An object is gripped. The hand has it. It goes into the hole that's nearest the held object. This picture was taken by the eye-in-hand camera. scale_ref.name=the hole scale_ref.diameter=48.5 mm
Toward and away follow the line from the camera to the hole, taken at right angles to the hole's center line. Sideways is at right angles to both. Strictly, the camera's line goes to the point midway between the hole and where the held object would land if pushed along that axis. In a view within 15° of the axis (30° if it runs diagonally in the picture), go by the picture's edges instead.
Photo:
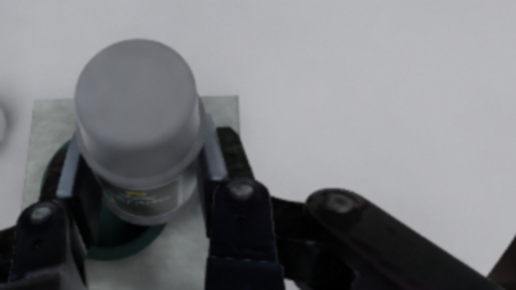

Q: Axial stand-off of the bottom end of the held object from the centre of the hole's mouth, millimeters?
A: Can't tell exactly from this far: probably 0 to 11 mm. A closer look would settle it.

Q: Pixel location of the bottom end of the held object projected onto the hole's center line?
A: [105, 189]

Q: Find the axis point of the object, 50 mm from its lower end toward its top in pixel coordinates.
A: [139, 121]

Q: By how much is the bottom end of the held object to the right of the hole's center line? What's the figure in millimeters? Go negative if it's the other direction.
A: 19.6

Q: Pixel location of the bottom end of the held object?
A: [148, 173]

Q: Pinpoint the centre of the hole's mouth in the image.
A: [105, 190]

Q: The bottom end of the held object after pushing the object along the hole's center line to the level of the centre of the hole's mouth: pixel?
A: [148, 174]

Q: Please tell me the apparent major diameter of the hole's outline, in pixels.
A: 112 px

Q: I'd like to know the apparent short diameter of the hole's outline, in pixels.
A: 108 px

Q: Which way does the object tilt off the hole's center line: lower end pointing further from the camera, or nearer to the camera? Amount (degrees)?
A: Nearer, 1.2 degrees

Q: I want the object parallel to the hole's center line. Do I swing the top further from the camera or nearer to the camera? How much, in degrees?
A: Nearer, 1.2 degrees
